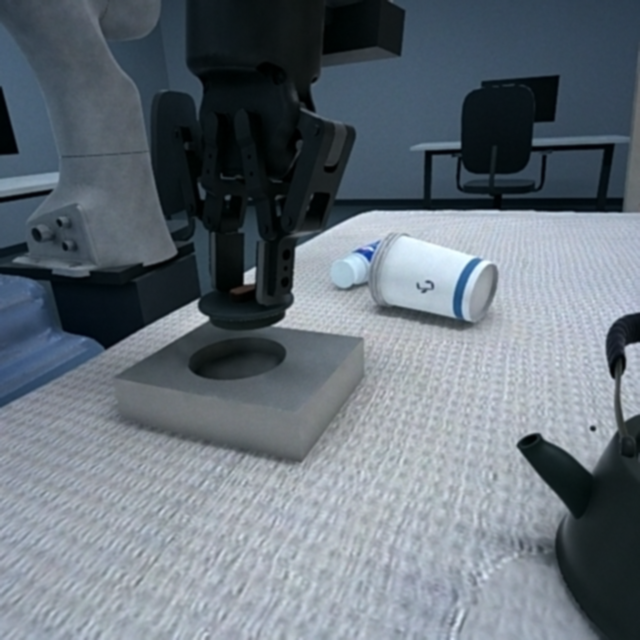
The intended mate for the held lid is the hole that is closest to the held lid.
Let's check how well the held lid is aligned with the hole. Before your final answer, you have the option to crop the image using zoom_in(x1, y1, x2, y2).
zoom_in(150, 200, 400, 450)
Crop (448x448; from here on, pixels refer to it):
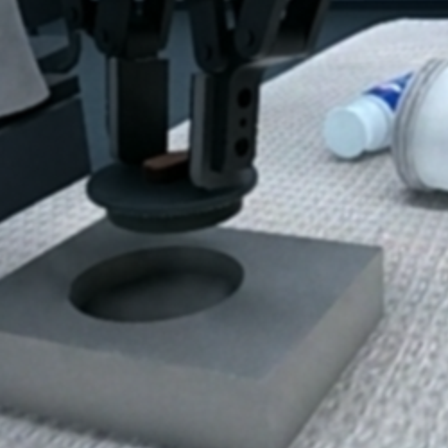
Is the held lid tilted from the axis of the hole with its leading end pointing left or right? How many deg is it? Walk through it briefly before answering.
Leading end at (175, 208)
10 mm back along its center line: (173, 182)
If it were straight, that would be at (172, 182)
The difference has a component of 0.6 px right
At about 2.84 px/mm, that's 0.6 / 2.84 = 0.2 mm
Its back end leans asin(0.2 / 10) = 1° that way, so its leading end points left
So: Left, 1°
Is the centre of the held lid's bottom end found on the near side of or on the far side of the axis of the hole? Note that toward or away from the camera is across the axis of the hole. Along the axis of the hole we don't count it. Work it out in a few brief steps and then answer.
Leading end at (175, 208), hole at (157, 280)
Gap along the axis ≈ 24.0 mm
Pushed straight in, it lands at (182, 268)
Its miss has a component of 8.7 px to the far side
Scale that way ≈ 1.13 px/mm
Offset = 8.7 / 1.13 = 7.7 mm
So: Far side
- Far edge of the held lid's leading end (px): (171, 186)
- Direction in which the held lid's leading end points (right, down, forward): [0.03, 0.93, 0.36]
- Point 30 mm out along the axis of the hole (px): (147, 203)
